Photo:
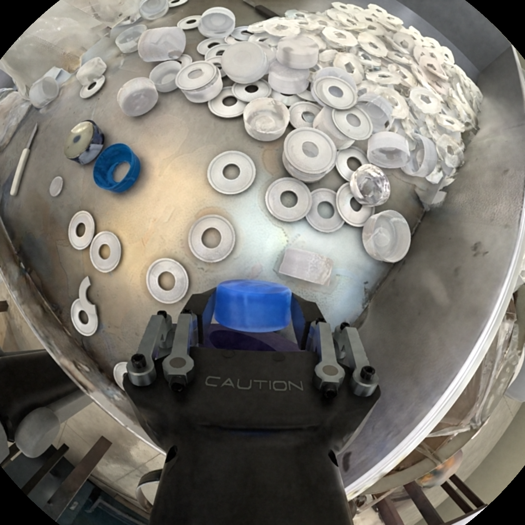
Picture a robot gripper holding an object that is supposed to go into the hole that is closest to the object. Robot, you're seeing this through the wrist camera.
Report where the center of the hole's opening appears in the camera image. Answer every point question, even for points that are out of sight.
(246, 347)

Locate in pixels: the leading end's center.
(252, 317)

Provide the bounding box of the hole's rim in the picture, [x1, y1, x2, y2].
[209, 330, 282, 368]

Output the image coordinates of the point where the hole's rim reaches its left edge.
(210, 333)

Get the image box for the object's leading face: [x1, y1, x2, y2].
[213, 306, 290, 332]

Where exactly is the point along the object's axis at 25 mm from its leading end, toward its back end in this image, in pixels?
(254, 285)

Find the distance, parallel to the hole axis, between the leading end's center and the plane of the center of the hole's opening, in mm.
23.6 mm

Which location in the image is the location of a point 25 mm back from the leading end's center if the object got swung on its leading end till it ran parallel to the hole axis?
(263, 287)

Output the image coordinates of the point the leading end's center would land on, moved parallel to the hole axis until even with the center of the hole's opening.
(241, 344)

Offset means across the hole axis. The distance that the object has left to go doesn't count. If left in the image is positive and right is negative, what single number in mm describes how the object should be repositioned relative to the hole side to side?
-4.1 mm

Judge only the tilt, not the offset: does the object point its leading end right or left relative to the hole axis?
Right

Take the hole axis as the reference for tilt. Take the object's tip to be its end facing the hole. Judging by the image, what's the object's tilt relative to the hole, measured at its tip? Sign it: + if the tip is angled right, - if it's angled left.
15.4°

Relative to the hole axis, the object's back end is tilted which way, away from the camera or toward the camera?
Toward

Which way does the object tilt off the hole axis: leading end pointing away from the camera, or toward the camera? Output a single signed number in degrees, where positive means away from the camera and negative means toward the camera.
6.7

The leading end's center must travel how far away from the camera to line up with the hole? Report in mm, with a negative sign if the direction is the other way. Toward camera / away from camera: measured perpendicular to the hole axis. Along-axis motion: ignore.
-2.1
